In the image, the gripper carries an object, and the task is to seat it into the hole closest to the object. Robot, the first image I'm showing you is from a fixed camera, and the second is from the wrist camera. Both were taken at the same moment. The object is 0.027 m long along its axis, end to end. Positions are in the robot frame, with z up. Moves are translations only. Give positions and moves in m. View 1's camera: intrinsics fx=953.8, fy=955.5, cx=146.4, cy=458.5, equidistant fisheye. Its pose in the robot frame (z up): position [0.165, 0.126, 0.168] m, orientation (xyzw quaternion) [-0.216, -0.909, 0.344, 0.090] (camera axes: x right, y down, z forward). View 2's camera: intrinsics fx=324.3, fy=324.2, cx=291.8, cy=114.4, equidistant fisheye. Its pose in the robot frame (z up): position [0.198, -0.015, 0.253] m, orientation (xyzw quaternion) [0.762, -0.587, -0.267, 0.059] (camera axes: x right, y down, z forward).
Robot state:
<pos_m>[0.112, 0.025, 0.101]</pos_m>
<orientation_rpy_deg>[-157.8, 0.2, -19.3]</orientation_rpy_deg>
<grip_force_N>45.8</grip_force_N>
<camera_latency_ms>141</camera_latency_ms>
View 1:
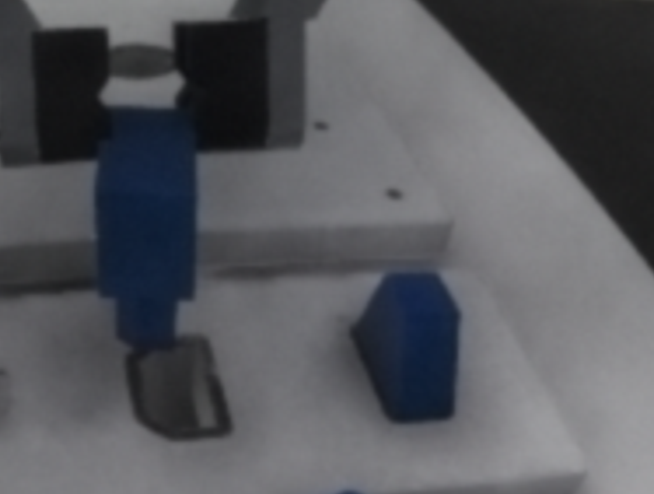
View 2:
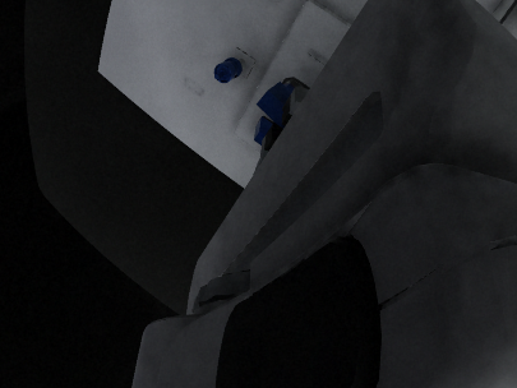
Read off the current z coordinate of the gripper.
0.101 m
